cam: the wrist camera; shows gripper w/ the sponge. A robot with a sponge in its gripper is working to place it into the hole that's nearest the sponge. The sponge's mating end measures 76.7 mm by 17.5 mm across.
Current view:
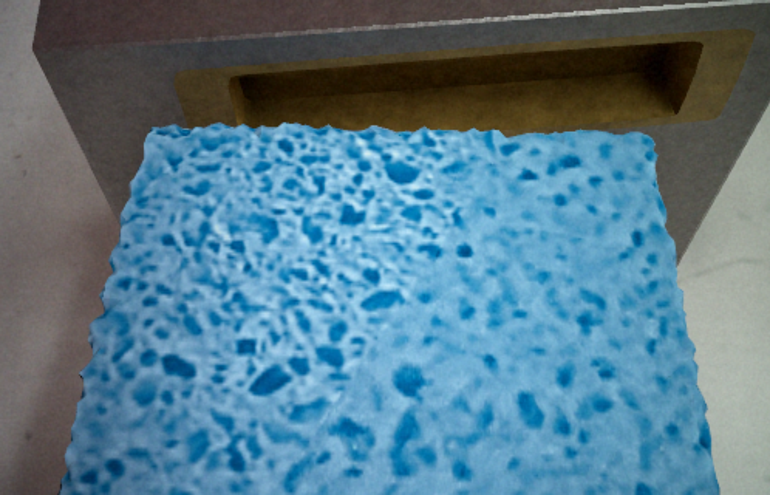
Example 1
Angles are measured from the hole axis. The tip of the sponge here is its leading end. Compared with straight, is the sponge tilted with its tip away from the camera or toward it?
It's tilted with its tip away from the camera.
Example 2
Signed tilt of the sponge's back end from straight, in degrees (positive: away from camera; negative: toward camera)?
-3°
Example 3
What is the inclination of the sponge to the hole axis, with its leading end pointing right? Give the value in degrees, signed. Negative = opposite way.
6
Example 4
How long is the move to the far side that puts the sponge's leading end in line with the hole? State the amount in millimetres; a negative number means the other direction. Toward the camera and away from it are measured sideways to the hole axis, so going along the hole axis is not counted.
4.1
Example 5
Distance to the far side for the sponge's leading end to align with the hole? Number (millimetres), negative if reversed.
4.1
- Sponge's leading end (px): (400, 155)
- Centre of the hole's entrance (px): (467, 97)
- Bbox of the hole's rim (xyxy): [224, 39, 710, 150]
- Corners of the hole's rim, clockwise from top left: (224, 74), (710, 39), (676, 116), (242, 150)
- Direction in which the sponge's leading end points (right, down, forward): [0.02, -0.83, 0.55]
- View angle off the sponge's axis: 50°
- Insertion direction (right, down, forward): [-0.10, -0.84, 0.53]
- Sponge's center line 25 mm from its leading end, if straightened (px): (419, 293)
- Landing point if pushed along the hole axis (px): (392, 93)
